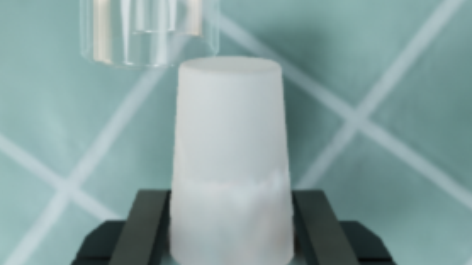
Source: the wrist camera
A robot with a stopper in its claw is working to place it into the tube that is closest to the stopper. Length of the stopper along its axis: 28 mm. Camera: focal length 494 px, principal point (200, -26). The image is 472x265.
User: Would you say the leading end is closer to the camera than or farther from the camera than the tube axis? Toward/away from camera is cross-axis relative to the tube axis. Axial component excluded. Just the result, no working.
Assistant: Farther

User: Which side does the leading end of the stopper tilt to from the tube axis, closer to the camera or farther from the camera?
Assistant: Farther

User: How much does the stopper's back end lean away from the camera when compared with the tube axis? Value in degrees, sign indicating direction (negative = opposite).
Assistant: -8.1
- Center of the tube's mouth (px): (150, 49)
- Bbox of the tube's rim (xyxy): [87, 35, 212, 68]
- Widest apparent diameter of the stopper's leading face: 103 px
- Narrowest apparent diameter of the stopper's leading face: 16 px
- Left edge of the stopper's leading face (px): (178, 63)
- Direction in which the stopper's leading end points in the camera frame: [-0.01, -1.00, 0.02]
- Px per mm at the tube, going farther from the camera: 1.9
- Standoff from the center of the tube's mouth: 0.3 cm
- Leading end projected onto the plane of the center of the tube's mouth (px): (230, 42)
